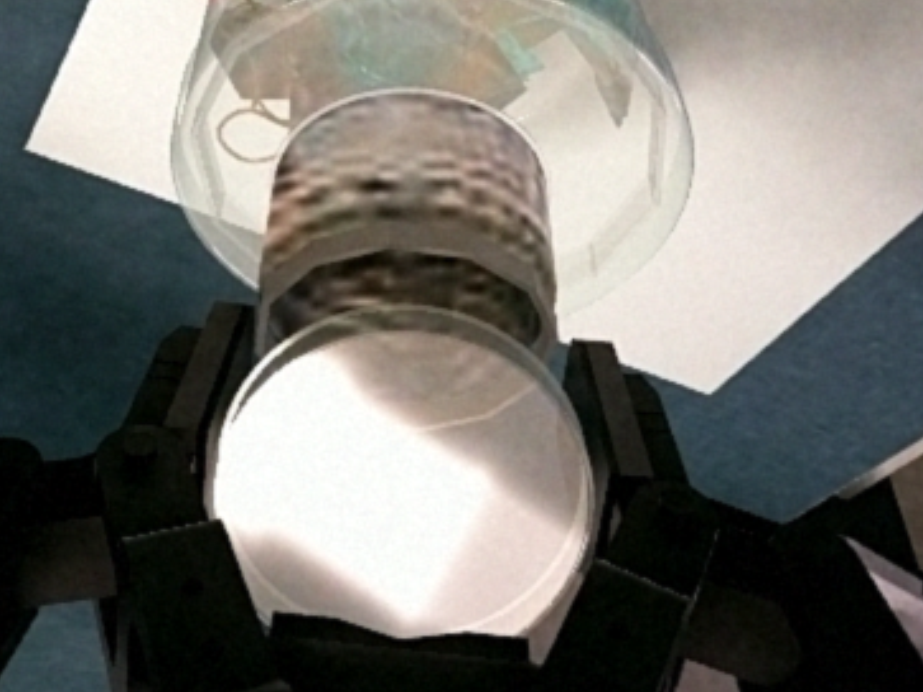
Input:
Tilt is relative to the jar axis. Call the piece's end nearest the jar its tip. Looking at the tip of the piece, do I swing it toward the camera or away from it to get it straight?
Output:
Toward
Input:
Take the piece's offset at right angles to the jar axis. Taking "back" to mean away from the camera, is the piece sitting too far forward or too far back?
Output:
too far back
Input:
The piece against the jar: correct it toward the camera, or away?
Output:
toward the camera
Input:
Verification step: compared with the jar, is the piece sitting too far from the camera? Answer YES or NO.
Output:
YES
